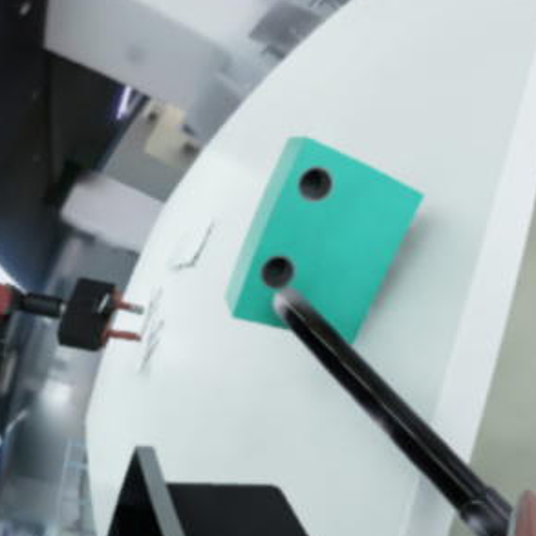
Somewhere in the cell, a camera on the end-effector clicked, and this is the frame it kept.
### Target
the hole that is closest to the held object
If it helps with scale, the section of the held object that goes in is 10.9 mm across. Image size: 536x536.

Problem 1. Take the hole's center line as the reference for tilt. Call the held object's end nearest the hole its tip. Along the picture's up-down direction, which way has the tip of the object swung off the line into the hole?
Upward

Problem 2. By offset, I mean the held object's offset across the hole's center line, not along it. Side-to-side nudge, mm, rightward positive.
1.7 mm

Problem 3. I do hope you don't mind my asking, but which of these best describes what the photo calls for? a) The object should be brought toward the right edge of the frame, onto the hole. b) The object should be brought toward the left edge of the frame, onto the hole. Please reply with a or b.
a

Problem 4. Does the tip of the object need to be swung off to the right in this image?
Yes.

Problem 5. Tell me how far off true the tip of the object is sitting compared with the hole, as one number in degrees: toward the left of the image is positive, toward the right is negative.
13.5°

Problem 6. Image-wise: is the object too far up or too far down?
Too far down
